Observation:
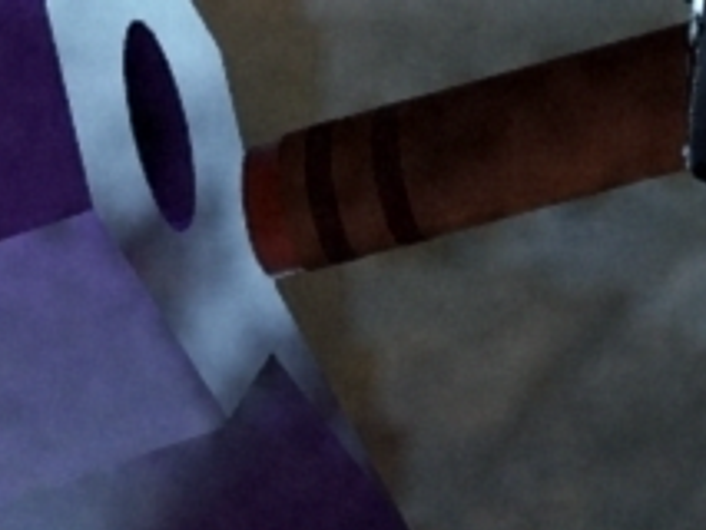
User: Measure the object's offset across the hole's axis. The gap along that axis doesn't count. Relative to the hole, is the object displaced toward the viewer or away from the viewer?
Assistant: Away from the viewer
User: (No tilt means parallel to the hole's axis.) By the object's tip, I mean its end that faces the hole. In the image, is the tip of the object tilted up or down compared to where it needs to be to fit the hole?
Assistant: up
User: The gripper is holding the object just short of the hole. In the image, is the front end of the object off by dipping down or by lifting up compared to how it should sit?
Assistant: up
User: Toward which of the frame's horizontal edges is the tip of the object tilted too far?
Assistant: Toward the top edge
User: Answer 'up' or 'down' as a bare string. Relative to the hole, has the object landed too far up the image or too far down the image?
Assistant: down
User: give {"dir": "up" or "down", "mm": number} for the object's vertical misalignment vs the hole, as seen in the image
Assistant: {"dir": "down", "mm": 8.0}
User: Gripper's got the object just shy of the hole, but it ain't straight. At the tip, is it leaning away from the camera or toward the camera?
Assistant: Toward
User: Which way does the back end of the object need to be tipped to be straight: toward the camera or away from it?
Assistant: The back end needs to be tipped toward the camera.
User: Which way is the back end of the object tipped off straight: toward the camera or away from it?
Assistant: The back end is tipped away from the camera.
